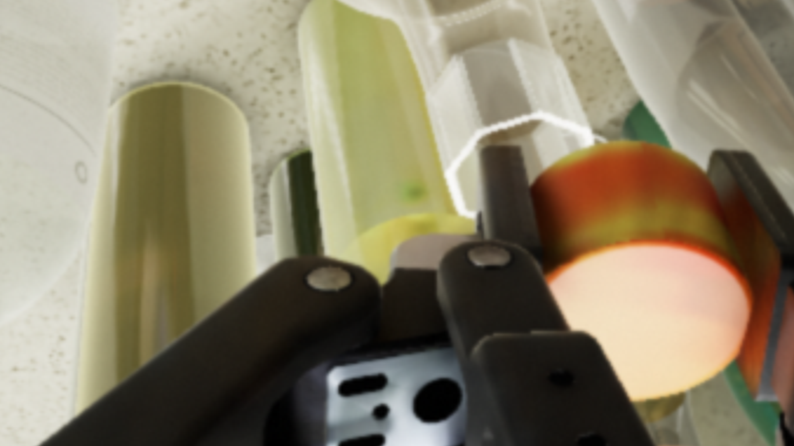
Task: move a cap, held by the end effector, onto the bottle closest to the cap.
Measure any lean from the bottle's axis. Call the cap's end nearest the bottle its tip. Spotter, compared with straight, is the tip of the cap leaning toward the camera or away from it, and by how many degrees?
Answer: Away from the camera, 10°

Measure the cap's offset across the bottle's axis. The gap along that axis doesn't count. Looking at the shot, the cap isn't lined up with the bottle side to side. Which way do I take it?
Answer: Left

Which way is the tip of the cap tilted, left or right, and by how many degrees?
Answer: Right, 8 degrees

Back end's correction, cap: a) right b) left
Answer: a

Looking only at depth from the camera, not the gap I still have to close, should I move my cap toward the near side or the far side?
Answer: Toward the near side.

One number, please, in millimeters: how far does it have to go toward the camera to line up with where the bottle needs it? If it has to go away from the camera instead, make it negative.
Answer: +4.6 mm
